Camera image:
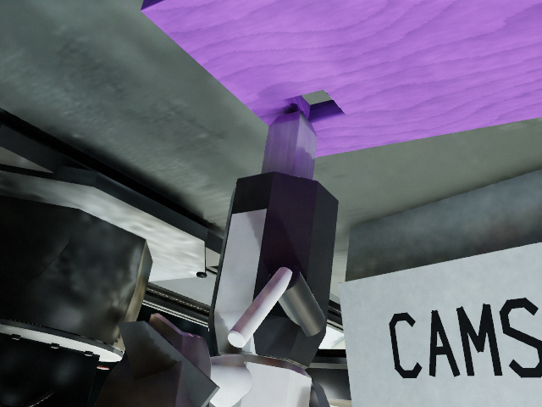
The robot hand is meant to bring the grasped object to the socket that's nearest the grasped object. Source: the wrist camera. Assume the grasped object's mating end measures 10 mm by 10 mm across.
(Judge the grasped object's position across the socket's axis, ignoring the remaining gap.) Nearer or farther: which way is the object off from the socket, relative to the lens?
Farther
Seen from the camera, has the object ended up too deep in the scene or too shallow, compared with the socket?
Too deep
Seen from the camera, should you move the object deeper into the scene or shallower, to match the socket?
Shallower
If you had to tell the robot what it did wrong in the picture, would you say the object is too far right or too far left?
I'd say it's too far left.
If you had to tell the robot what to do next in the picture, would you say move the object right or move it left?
I'd say move it right.
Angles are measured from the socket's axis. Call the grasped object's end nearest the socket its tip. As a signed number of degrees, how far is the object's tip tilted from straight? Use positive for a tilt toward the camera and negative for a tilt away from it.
-2°
